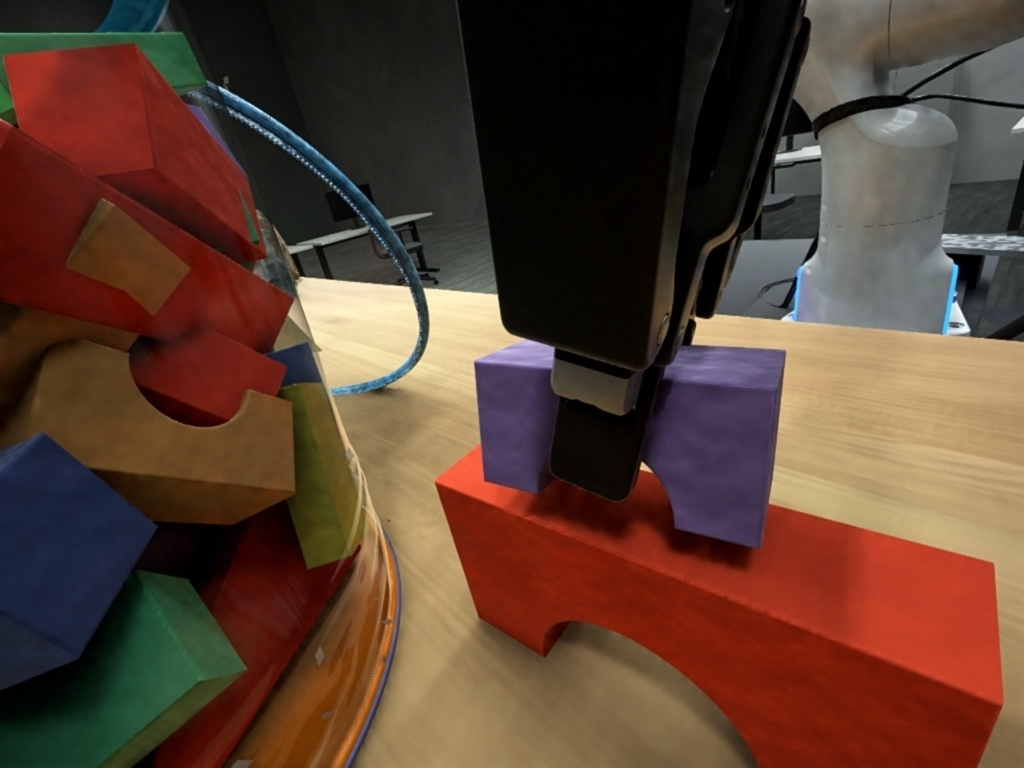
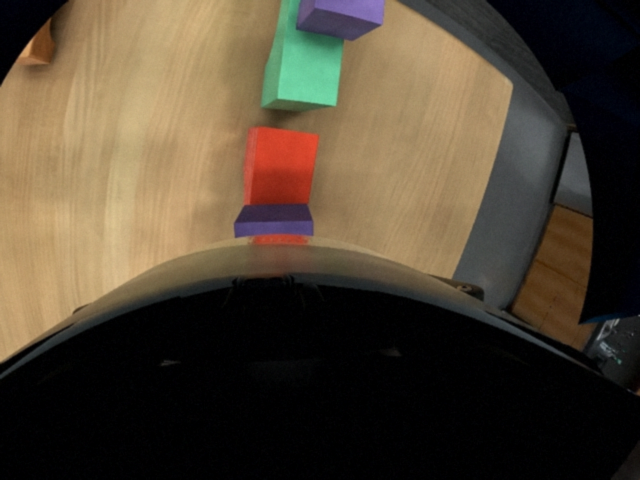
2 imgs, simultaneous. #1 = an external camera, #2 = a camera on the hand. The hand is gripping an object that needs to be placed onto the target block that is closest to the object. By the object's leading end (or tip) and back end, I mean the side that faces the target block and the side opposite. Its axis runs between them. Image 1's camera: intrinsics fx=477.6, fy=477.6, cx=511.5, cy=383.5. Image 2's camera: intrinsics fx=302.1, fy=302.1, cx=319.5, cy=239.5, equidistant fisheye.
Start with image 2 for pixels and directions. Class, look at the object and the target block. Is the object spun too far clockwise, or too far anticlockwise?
anticlockwise

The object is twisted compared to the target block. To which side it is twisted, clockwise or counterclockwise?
Counterclockwise

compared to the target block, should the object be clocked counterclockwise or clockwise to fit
clockwise

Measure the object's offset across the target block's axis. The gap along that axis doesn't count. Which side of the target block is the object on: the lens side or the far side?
the far side

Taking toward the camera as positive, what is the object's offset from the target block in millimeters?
-5.1 mm

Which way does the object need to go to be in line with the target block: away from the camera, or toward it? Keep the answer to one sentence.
It needs to go toward the camera.

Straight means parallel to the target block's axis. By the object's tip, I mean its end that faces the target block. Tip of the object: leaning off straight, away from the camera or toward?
Away

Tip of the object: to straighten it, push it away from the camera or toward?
Toward

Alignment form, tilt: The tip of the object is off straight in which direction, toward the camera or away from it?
The tip is off straight by 6° away from the camera.

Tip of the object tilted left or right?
Right
